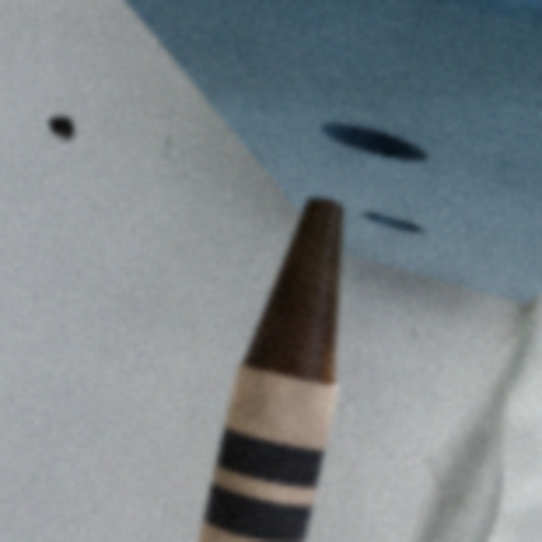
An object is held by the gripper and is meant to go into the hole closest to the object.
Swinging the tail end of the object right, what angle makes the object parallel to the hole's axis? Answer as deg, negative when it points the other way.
-4

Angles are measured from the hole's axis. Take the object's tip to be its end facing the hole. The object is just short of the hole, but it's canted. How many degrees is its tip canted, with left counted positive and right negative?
+4°

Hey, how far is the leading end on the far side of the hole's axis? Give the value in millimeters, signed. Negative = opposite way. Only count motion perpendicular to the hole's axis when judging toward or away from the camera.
-8.1

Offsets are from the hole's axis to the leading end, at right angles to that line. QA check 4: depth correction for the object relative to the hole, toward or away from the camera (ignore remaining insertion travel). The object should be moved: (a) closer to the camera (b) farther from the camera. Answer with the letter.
b
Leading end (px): (326, 200)
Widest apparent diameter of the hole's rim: 111 px
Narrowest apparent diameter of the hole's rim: 23 px
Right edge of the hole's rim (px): (428, 158)
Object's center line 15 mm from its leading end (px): (284, 392)
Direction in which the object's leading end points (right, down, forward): [0.22, -0.97, 0.13]
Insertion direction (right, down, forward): [0.29, -0.95, 0.12]
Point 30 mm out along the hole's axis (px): (274, 483)
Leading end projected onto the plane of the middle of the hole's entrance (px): (352, 114)
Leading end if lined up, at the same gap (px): (351, 221)
